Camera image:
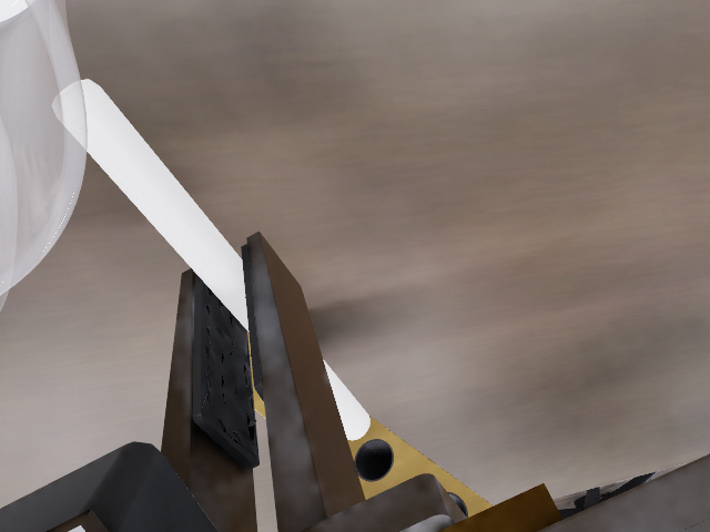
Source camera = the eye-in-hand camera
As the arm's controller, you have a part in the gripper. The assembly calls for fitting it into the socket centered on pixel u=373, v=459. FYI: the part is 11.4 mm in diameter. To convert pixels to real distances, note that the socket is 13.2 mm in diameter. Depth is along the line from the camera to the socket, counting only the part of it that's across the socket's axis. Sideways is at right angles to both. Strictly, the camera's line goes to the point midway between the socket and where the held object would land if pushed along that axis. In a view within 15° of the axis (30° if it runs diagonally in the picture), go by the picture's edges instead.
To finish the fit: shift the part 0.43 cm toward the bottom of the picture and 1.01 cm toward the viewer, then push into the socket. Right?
Not yet. Swing the part's back end 4 deg toward the bottom of the picture and 7 deg toward the viewer, pivoting on its leading end. Then make that move, and guide it straight in.
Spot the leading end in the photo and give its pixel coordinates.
(356, 426)
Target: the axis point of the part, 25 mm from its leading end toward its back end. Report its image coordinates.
(322, 386)
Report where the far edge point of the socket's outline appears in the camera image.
(361, 448)
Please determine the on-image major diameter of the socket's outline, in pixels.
41
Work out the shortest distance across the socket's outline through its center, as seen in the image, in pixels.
34
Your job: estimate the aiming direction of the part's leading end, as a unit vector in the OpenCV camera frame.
[0.43, 0.67, 0.60]
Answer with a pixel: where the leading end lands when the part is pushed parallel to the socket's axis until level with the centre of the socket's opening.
(363, 432)
